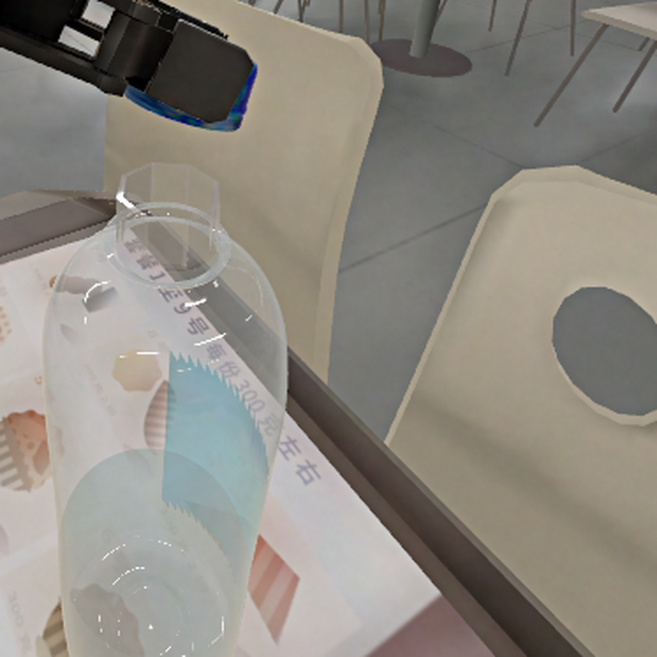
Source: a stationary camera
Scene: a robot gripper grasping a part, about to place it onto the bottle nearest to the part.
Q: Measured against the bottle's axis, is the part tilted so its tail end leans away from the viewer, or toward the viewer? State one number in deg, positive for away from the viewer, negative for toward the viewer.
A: 14
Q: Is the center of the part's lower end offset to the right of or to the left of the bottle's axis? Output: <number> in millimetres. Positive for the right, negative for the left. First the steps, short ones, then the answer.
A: Leading end at (180, 108), bottle at (169, 190)
Gap along the axis ≈ 13.8 mm
Pushed straight on, it lands at (178, 154)
Its miss has a component of 7.1 px to the right
Scale that way ≈ 3.95 px/mm
Offset = 7.1 / 3.95 = 1.8 mm
=> 1.8
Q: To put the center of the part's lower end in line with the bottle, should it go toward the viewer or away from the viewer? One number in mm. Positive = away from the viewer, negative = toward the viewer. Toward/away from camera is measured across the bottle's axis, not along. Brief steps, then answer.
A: Leading end at (180, 108), bottle at (169, 190)
Gap along the axis ≈ 13.8 mm
Pushed straight on, it lands at (178, 154)
Its miss has a component of 35.9 px away from the viewer
Scale that way ≈ 2.14 px/mm
Offset = 35.9 / 2.14 = 16.8 mm
=> -16.8
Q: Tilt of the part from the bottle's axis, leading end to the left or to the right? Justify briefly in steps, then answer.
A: Leading end at (180, 108)
10 mm back along its center line: (192, 72)
If it were straight, that would be at (182, 73)
The difference has a component of 9.8 px to the right
At about 3.99 px/mm, that's 9.8 / 3.99 = 2.5 mm
Its tail end leans asin(2.5 / 10) = 14° that way, so its leading end points to the left
=> left
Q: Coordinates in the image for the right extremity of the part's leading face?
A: (239, 126)
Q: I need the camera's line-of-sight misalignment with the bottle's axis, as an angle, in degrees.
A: 56 deg
